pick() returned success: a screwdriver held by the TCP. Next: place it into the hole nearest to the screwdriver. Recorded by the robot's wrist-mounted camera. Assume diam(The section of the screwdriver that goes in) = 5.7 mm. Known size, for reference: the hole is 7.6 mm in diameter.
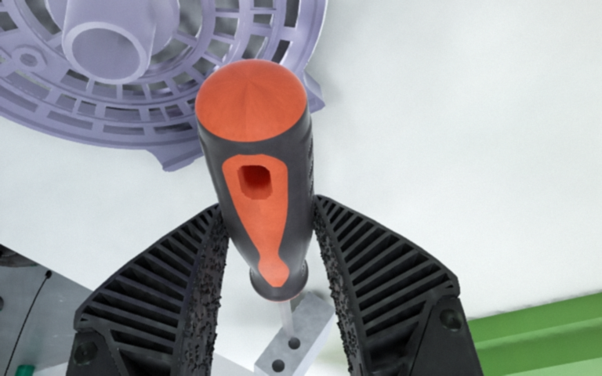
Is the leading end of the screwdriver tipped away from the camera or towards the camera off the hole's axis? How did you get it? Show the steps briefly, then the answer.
Leading end at [289, 338]
50 mm back along its center line: [285, 311]
If it were straight, that would be at [295, 298]
The difference has a component of 13.7 px towards the camera
At about 1.86 px/mm, that's 13.7 / 1.86 = 7.4 mm
Its back end leans asin(7.4 / 50) = 9° that way, so its leading end points away from the camera
Final answer: away
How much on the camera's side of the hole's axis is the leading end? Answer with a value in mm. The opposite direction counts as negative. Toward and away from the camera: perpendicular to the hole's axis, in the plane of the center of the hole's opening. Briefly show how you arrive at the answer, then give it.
Leading end at [289, 338], hole at [294, 343]
Gap along the axis ≈ 8.0 mm
Pushed straight in, it lands at [288, 343]
Its miss has a component of 1.0 px towards the camera
Scale that way ≈ 1.63 px/mm
Offset = 1.0 / 1.63 = 0.6 mm
Final answer: 0.6
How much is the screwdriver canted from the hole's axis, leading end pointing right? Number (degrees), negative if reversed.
5
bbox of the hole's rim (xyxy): [288, 337, 300, 349]
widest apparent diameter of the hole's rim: 13 px
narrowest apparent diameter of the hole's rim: 12 px
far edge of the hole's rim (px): [295, 337]
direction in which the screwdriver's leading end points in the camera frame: [0.02, 0.57, 0.82]
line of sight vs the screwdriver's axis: 15°
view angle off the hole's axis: 22°
